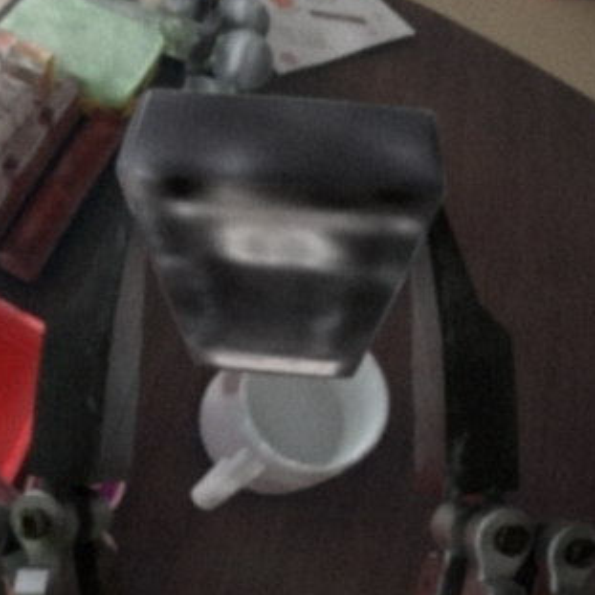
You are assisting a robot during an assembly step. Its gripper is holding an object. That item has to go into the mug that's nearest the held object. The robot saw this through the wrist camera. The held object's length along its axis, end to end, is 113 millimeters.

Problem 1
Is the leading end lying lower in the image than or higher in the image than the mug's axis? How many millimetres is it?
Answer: 8.6 mm lower
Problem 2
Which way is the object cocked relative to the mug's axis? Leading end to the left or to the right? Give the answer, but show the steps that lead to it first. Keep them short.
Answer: Leading end at [276, 352]
50 mm back along its center line: [278, 293]
If it were straight, that would be at [330, 298]
The difference has a component of 49.9 px to the left
At about 3.68 px/mm, that's 49.9 / 3.68 = 13.6 mm
Its back end leans asin(13.6 / 50) = 16° that way, so its leading end points to the right
=> Right
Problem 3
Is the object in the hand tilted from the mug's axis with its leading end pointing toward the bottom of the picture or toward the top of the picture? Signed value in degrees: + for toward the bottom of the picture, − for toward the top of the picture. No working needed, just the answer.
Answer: 1
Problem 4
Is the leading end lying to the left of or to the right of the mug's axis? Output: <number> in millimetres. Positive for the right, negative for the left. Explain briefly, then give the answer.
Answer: Leading end at [276, 352], mug at [317, 395]
Gap along the axis ≈ 95.2 mm
Pushed straight in, it lands at [222, 405]
Its miss has a component of 95.3 px to the left
Scale that way ≈ 1.9 px/mm
Offset = 95.3 / 1.9 = 50.2 mm
=> -50.2
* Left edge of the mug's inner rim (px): [245, 390]
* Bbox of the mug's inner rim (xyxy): [246, 327, 383, 466]
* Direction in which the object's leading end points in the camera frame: [-0.02, 0.58, 0.82]
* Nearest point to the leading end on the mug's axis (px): [405, 339]
